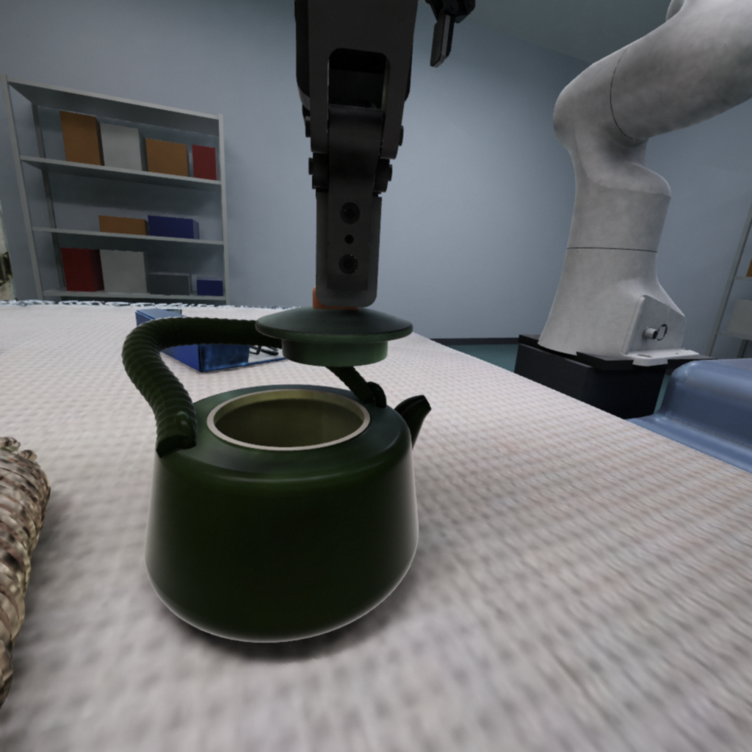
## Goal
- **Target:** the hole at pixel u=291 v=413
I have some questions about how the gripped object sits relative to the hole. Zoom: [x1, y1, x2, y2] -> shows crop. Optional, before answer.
[150, 230, 490, 570]
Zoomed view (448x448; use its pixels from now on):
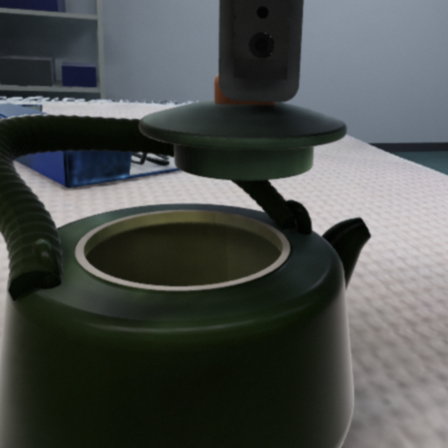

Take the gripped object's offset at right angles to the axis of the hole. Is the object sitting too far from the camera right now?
Yes

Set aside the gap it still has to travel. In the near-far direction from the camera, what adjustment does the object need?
Move it nearer the camera.
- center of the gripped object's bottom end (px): (244, 163)
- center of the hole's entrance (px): (187, 242)
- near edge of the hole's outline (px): (179, 286)
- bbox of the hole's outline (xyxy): [84, 211, 282, 285]
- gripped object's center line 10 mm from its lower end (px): (244, 130)
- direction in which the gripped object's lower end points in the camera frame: [-0.04, 0.96, 0.28]
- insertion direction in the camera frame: [-0.07, 0.96, 0.28]
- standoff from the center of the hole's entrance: 0.0177 m
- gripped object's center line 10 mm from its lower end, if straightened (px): (245, 130)
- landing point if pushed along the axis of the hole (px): (242, 217)
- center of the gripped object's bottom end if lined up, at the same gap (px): (187, 179)
